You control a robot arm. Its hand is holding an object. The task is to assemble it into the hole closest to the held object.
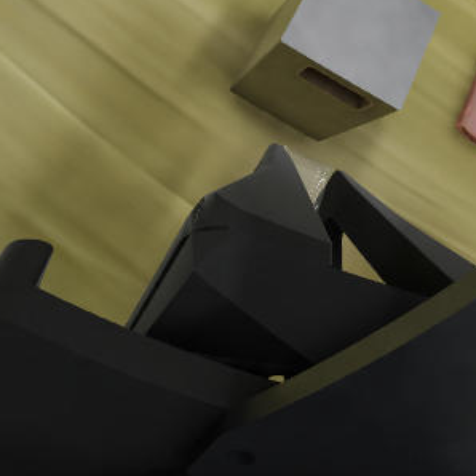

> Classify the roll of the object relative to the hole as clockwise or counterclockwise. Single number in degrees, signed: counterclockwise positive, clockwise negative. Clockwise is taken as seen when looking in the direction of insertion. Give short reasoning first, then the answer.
Across its leading end, its midline runs from [276, 145] to [329, 169]
Matched to the hole, that would run from [274, 145] to [330, 168]
So it's rolled about 8° clockwise
Answer: -8
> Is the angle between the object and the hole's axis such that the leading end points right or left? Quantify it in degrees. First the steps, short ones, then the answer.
Leading end at [303, 157]
10 mm back along its center line: [291, 191]
If it were straight, that would be at [286, 189]
The difference has a component of 5.0 px right
At about 3.82 px/mm, that's 5.0 / 3.82 = 1.3 mm
Its back end leans asin(1.3 / 10) = 7° that way, so its leading end points left
Answer: left, 7 degrees
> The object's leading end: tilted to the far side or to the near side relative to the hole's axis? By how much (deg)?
far side, 2 degrees
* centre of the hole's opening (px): [334, 88]
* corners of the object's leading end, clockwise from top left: [270, 146], [282, 143], [336, 167], [322, 170]
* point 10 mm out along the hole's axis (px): [319, 119]
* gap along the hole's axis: 21.0 mm
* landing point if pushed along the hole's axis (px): [335, 92]
